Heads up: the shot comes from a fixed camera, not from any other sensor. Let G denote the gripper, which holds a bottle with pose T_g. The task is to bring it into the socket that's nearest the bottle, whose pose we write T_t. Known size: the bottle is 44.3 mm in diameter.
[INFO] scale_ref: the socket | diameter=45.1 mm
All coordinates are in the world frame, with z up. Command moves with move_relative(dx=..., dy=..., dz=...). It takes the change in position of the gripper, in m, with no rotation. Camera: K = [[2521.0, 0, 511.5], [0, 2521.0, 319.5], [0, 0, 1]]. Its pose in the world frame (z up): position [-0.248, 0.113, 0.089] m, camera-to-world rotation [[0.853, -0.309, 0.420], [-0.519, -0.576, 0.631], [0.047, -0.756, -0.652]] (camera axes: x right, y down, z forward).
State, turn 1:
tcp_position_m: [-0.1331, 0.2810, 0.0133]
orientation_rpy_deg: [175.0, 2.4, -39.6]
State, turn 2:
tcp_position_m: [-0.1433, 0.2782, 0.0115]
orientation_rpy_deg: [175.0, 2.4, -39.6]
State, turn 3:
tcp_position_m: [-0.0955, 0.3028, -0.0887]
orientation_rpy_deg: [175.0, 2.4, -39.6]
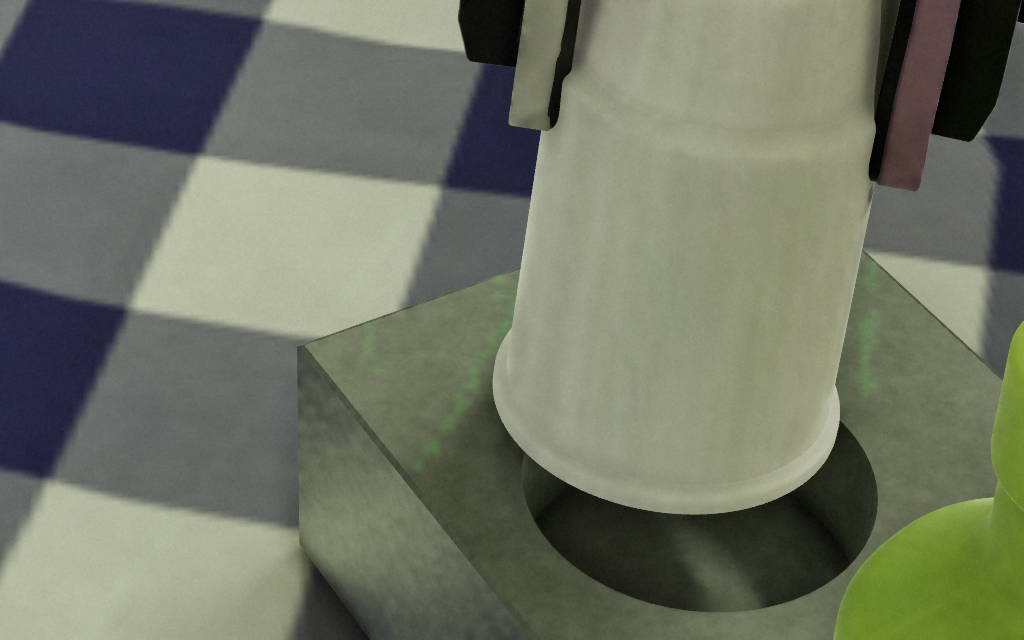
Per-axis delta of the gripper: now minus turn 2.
[0.0478, 0.0246, -0.1002]
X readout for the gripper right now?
-0.0955 m
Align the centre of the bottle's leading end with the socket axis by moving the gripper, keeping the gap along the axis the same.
move_relative(dx=-0.0004, dy=-0.0094, dz=0.0000)
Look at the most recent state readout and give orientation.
[175.0, 2.4, -39.6]
